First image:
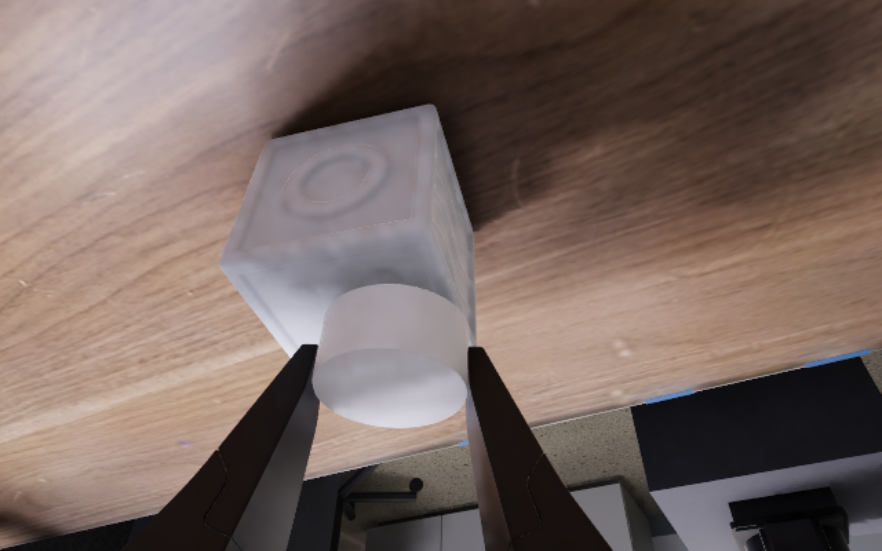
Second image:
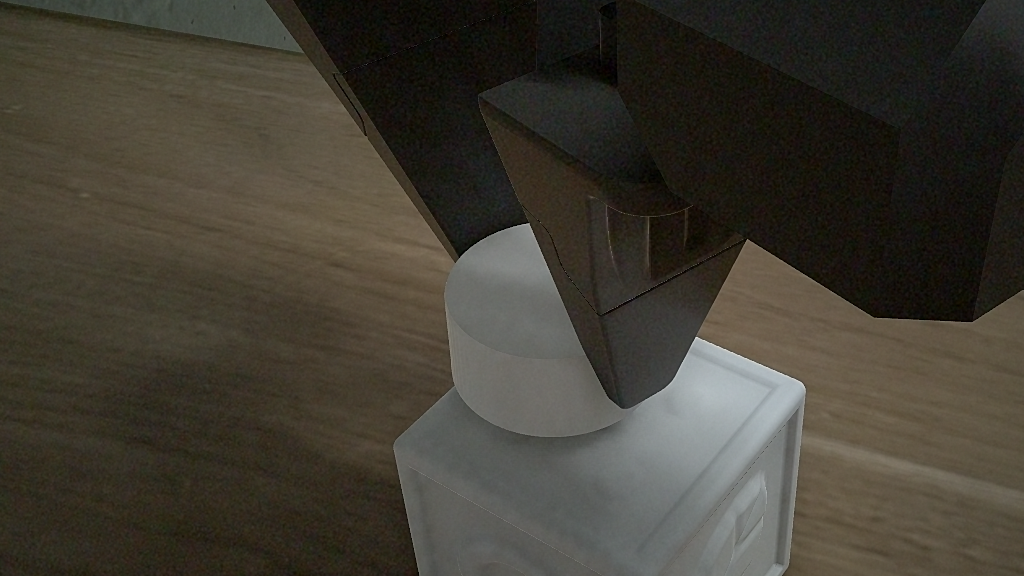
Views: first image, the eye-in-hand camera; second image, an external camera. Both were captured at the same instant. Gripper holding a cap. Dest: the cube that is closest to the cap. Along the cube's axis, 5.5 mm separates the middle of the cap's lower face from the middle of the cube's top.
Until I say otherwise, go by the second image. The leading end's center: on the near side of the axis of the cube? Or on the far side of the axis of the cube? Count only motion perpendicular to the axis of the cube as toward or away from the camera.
Far side

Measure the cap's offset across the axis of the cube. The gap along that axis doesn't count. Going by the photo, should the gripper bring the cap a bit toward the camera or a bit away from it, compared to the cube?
A bit toward the camera, 7.7 mm.

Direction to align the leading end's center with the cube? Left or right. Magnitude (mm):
7.4 mm right

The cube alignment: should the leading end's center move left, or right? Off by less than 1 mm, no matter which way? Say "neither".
Right
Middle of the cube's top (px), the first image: [357, 315]
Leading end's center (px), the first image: [396, 330]
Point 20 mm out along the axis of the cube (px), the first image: [348, 381]
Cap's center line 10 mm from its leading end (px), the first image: [393, 363]
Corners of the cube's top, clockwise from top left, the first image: [213, 264], [428, 224], [478, 359], [306, 381]
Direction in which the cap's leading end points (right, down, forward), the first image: [0.04, -0.75, 0.66]
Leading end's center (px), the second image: [555, 361]
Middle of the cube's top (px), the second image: [600, 412]
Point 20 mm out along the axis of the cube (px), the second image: [596, 327]
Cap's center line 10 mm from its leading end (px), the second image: [553, 319]
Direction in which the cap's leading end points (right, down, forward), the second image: [0.05, 0.76, 0.64]
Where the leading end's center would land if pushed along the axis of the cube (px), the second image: [556, 384]
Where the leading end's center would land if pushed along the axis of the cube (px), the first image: [398, 313]
